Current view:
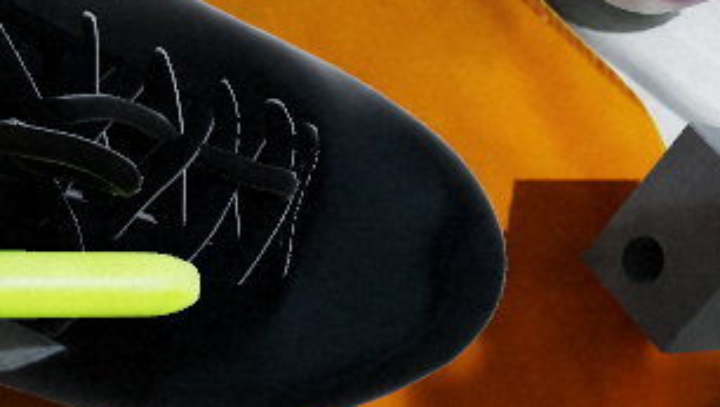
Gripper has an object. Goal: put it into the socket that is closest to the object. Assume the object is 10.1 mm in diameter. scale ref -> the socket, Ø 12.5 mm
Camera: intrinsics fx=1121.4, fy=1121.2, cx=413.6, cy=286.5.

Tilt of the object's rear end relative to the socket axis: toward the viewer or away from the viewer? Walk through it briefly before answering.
Leading end at [194, 284]
20 mm back along its center line: [69, 283]
If it were straight, that would be at [81, 283]
The difference has a component of 16.1 px away from the viewer
At about 3.35 px/mm, that's 16.1 / 3.35 = 4.8 mm
Its rear end leans asin(4.8 / 20) = 14° that way, so its leading end points toward the viewer
Final answer: away

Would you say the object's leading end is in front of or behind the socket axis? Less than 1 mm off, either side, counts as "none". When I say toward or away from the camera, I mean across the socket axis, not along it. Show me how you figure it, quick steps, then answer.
Leading end at [194, 284], socket at [642, 260]
Gap along the axis ≈ 136.0 mm
Pushed straight in, it lands at [653, 290]
Its miss has a component of 11.6 px toward the viewer
Scale that way ≈ 3.45 px/mm
Offset = 11.6 / 3.45 = 3.4 mm
Final answer: in front
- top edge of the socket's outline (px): [643, 235]
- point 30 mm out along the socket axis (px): [571, 256]
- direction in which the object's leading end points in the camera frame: [0.85, 0.01, 0.53]
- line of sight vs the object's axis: 69°
